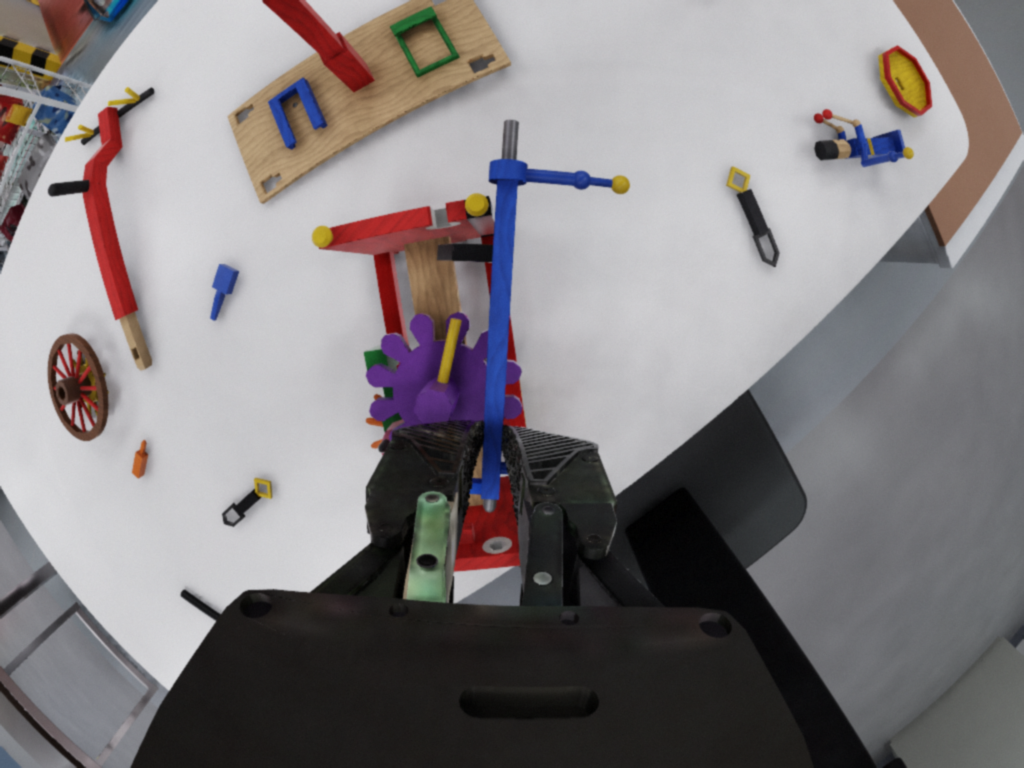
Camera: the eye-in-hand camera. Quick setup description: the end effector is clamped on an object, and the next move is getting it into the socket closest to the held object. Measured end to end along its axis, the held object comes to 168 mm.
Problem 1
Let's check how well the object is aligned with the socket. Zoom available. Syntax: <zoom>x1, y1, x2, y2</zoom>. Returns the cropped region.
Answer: <zoom>420, 430, 590, 600</zoom>
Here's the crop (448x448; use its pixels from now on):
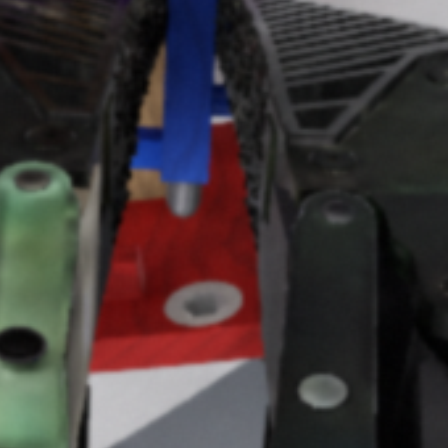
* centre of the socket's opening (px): [203, 304]
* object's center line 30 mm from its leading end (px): [190, 55]
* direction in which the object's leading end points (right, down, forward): [-0.06, 0.97, 0.25]
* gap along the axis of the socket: 26 mm
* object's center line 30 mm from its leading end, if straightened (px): [154, 55]
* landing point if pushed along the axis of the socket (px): [205, 330]

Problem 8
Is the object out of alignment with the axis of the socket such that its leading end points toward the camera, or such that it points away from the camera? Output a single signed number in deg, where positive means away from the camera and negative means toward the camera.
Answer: 2.0

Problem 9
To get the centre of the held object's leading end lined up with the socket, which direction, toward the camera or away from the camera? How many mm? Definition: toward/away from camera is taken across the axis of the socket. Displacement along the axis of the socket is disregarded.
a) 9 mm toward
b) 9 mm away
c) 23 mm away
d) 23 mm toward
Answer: b

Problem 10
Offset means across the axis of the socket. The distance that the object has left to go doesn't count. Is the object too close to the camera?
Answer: Yes.

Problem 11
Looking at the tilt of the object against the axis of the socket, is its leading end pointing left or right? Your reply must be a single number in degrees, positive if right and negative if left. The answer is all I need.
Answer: -11.3
